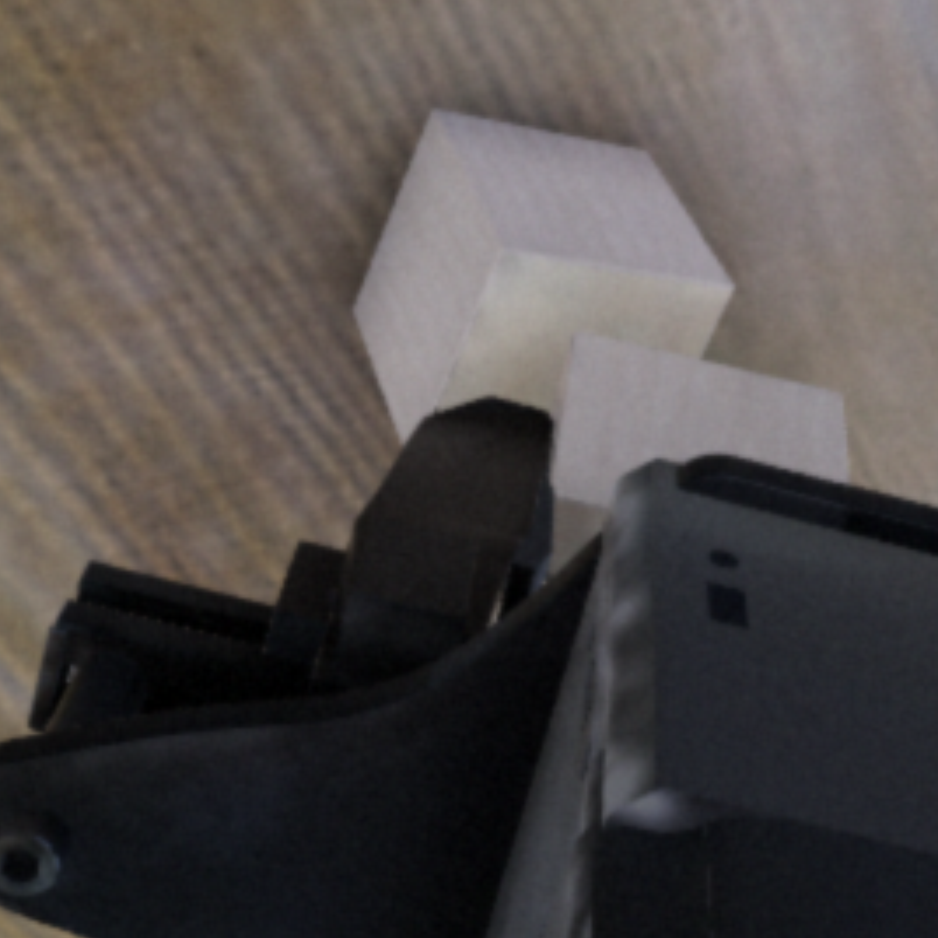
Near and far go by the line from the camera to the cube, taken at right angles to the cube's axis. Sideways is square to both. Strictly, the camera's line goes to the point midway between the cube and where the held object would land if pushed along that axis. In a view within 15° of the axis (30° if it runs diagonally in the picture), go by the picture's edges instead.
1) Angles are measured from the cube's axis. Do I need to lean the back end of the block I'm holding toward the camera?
No.

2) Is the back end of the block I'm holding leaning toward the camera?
Yes.

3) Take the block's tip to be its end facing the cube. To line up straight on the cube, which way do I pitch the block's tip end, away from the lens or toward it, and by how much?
Toward the lens, 14°

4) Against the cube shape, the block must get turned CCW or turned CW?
CW

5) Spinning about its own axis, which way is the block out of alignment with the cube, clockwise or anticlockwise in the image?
It's out anticlockwise.

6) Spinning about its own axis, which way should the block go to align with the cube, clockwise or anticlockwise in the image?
It should go clockwise.

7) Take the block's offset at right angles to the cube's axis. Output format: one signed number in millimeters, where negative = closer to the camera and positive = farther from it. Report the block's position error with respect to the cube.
5

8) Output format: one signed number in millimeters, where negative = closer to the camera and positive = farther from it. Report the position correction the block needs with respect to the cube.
-5

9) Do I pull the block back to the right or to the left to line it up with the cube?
left

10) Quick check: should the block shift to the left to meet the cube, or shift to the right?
It should shift to the left.

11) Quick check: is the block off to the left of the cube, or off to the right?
It's off to the right.

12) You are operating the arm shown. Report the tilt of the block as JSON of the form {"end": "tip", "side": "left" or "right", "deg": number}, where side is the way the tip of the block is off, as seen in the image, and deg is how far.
{"end": "tip", "side": "right", "deg": 19}

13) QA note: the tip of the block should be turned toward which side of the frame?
Left

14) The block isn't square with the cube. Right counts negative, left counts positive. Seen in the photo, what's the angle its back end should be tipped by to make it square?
-19°
